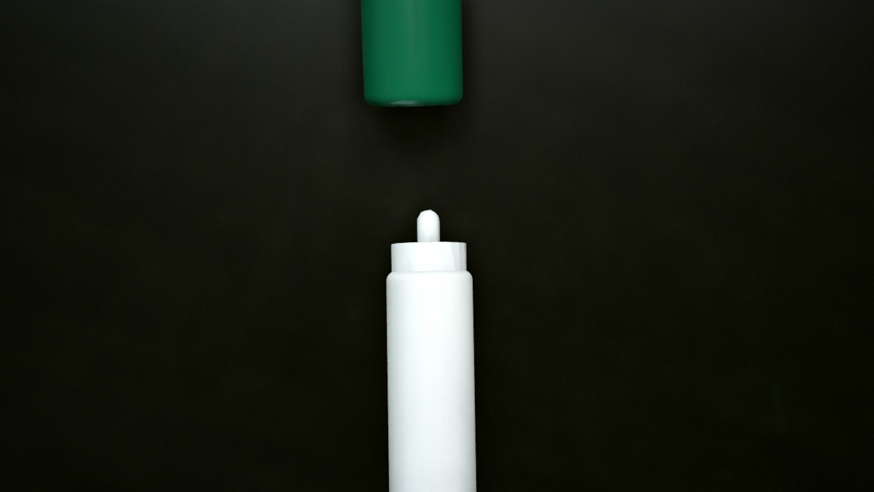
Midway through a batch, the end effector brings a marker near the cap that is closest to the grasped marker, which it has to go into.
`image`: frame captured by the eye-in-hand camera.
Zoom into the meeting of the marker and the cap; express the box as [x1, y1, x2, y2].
[200, 42, 650, 492]
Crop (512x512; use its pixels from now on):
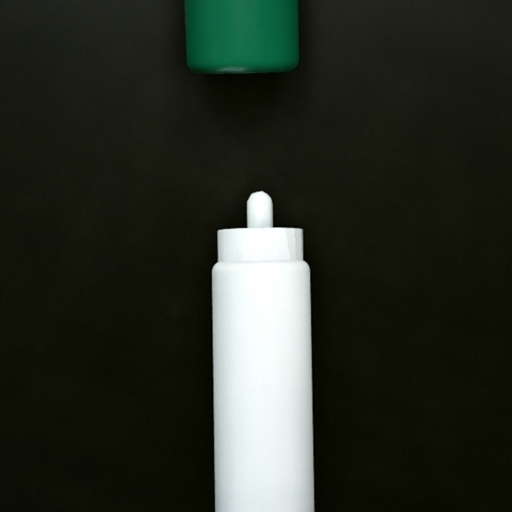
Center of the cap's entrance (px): (243,70)
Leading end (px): (259,191)
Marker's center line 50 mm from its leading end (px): (264,480)
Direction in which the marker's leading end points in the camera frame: [-0.02, -1.00, 0.05]
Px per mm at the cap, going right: 5.9
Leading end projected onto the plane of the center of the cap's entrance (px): (256,70)
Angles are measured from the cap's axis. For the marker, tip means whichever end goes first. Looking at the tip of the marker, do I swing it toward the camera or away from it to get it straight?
Toward
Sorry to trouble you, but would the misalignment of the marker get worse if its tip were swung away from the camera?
Yes
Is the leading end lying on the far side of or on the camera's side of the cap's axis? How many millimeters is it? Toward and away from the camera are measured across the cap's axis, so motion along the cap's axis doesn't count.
Hard to tell from this view: somewhere between 15.0 mm to the camera's side and 6.0 mm to the far side. A closer look or another angle would help.
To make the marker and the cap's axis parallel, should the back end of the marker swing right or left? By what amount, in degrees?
Right, 0.5 deg
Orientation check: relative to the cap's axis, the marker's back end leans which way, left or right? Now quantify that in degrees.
Left, 0.5 deg
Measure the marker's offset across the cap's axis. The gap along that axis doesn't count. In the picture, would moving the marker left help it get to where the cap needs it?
Yes
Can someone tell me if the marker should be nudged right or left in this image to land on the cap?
It should be nudged left.
